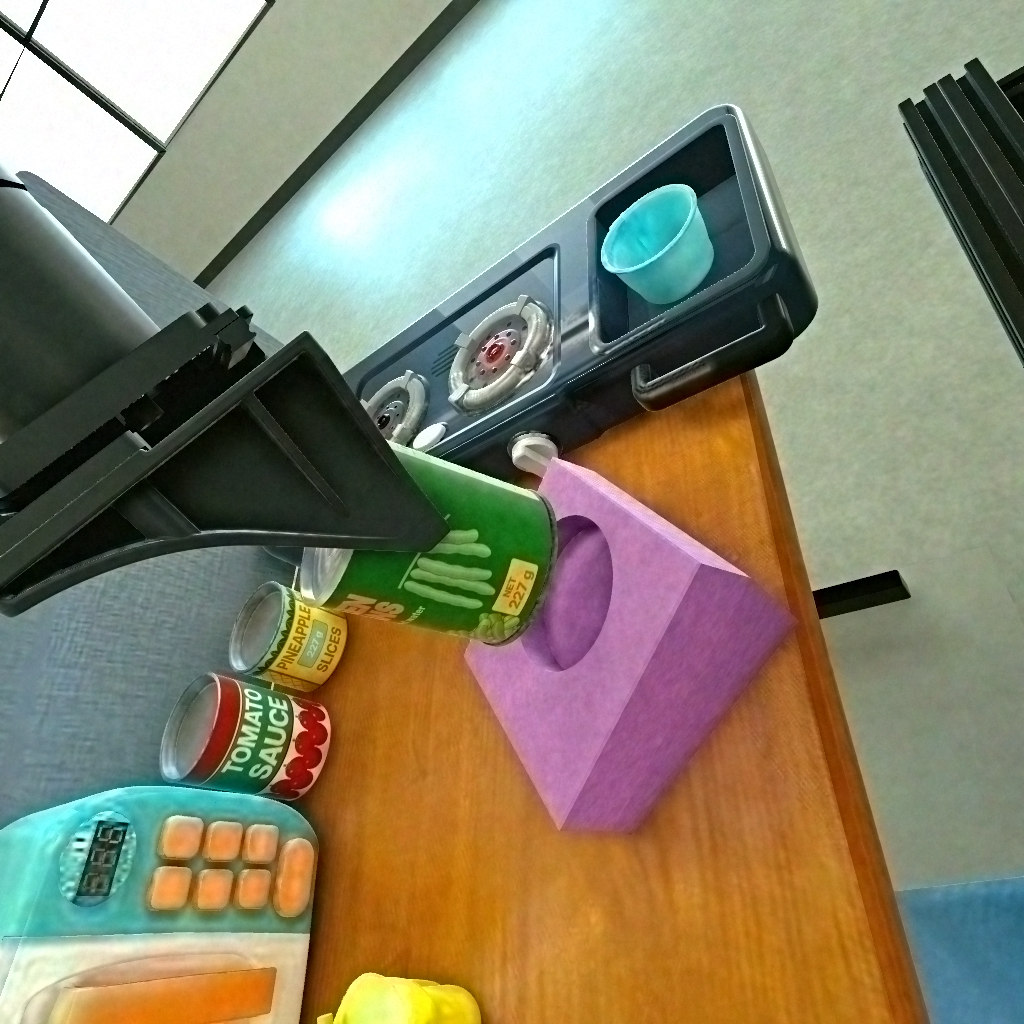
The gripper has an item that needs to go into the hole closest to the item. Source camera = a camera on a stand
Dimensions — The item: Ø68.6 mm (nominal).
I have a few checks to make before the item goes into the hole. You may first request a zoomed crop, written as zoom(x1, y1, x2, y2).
zoom(390, 430, 690, 730)
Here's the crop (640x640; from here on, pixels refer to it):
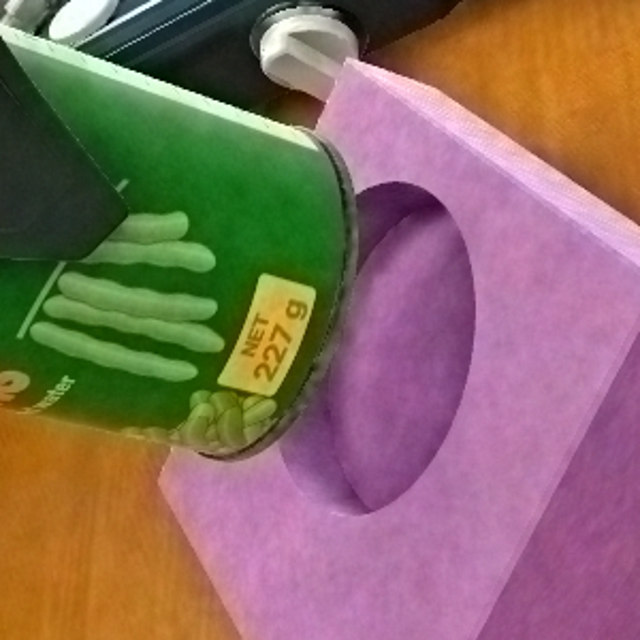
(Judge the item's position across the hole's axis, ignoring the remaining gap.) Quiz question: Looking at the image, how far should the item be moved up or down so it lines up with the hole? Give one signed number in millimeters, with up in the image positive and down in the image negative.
-6 mm
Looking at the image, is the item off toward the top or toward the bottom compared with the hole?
It's off toward the top of the image.
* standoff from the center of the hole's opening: 28 mm
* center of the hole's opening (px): (363, 344)
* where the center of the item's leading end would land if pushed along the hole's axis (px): (367, 318)
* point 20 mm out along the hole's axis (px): (284, 326)
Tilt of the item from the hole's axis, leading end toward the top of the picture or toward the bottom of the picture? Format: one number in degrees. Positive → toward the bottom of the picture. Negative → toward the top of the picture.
2
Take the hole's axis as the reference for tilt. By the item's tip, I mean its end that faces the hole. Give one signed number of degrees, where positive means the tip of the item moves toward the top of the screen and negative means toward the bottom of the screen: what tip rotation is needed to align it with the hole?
2
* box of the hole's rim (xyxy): [270, 182, 474, 515]
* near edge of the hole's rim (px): (469, 370)
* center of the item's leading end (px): (258, 291)
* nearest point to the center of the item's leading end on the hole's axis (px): (253, 319)
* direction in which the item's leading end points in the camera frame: [0.84, 0.28, 0.46]
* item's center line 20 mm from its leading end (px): (172, 267)
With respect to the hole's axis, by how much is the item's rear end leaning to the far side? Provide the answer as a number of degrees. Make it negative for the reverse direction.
1
